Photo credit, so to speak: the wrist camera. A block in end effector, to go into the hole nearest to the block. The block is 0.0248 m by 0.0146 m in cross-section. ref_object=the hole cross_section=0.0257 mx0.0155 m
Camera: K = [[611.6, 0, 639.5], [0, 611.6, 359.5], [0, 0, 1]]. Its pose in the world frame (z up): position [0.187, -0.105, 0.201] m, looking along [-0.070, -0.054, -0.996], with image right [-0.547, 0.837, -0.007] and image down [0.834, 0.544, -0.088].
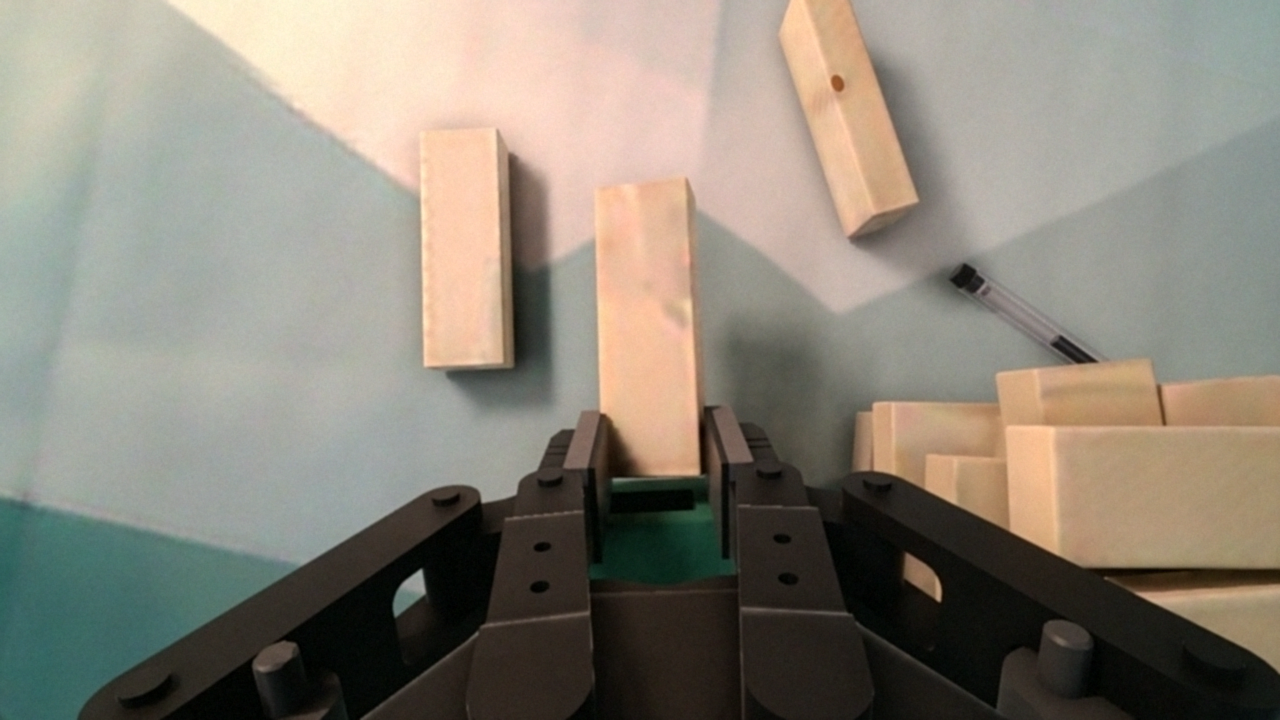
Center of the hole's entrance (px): (643, 501)
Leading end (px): (656, 475)
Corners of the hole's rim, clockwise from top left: (595, 493), (692, 489), (697, 510), (590, 514)
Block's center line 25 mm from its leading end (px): (653, 377)
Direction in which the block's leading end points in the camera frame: [0.04, 0.99, -0.13]
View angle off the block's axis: 87 degrees
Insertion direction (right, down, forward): [0.04, 0.99, 0.12]
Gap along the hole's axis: 6 mm
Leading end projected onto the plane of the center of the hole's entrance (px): (657, 499)
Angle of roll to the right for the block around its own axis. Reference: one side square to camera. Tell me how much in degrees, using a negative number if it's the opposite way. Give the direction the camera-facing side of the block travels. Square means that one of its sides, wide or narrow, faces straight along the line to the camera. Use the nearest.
-12
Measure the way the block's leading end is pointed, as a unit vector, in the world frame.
[0.82, 0.58, 0.04]
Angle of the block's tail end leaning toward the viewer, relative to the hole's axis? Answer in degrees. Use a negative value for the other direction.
-14
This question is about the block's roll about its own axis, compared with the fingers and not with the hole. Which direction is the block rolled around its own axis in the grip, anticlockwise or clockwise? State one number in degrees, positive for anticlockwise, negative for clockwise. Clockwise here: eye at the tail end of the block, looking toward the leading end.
-12
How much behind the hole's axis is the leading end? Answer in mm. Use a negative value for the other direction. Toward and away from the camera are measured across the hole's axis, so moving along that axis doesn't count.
0
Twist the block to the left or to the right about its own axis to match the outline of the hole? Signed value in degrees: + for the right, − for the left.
13
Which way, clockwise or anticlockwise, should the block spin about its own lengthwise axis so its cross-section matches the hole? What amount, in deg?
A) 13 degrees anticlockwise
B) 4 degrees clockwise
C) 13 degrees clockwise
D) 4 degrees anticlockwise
A
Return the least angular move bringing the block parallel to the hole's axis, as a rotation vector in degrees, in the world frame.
[-8, 12, 0]
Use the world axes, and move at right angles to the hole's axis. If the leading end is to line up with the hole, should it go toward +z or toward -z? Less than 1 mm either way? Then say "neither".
neither
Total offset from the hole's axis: 4 mm
